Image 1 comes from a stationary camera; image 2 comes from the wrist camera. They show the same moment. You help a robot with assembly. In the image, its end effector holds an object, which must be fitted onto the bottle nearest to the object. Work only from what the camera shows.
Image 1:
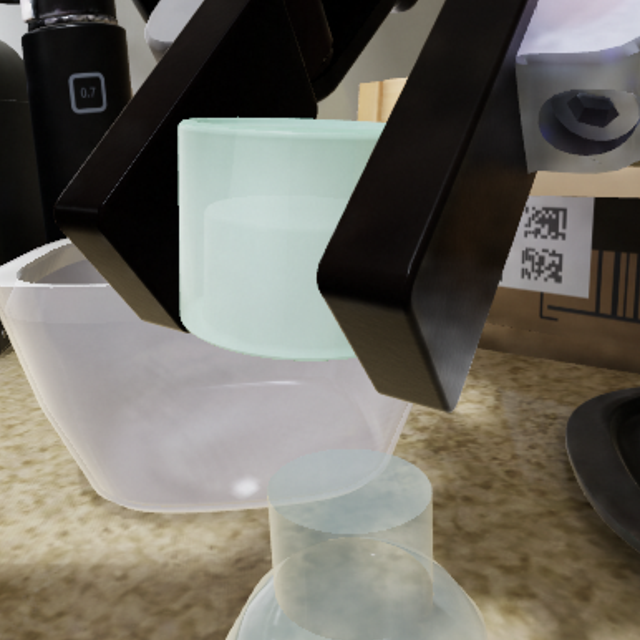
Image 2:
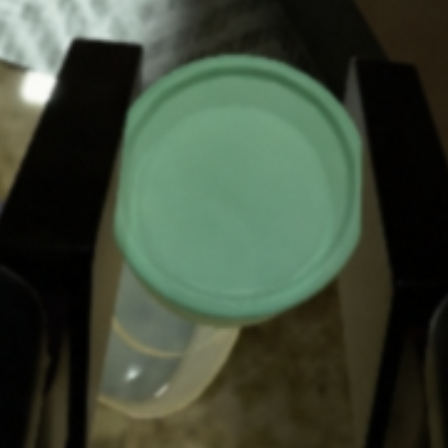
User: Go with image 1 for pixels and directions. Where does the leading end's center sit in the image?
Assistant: (295, 319)
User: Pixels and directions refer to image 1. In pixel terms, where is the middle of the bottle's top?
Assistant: (348, 486)
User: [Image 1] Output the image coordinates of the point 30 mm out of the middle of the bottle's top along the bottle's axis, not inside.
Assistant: (336, 232)
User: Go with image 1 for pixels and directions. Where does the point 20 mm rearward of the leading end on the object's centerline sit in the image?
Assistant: (304, 128)
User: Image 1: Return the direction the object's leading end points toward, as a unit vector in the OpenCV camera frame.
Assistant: [-0.03, 0.96, 0.27]
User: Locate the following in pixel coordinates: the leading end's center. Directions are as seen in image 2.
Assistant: (228, 216)
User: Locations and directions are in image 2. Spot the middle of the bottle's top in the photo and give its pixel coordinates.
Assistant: (178, 278)
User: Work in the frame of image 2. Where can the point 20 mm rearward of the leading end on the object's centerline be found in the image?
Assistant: (239, 180)
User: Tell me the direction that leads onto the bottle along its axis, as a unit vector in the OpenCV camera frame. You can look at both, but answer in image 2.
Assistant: [-0.23, 0.35, 0.91]
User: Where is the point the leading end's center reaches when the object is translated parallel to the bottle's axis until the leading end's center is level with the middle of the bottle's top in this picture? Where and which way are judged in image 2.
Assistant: (203, 243)
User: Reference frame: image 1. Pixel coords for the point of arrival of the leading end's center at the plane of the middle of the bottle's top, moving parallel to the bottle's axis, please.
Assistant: (306, 499)
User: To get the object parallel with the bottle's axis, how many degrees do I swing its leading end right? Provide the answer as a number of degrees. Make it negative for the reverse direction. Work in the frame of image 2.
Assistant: -6
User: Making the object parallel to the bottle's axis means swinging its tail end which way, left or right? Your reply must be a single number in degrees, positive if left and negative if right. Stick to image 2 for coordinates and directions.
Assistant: -6
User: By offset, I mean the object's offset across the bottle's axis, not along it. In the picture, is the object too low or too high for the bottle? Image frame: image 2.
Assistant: It's too high in the picture.
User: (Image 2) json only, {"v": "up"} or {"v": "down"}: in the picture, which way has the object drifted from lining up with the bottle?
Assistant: {"v": "up"}
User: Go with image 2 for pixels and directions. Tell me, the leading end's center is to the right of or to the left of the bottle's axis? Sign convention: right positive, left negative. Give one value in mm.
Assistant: 3
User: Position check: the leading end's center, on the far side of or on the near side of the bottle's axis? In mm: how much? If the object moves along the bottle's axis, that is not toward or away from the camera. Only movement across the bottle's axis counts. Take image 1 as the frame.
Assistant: near side, 3 mm
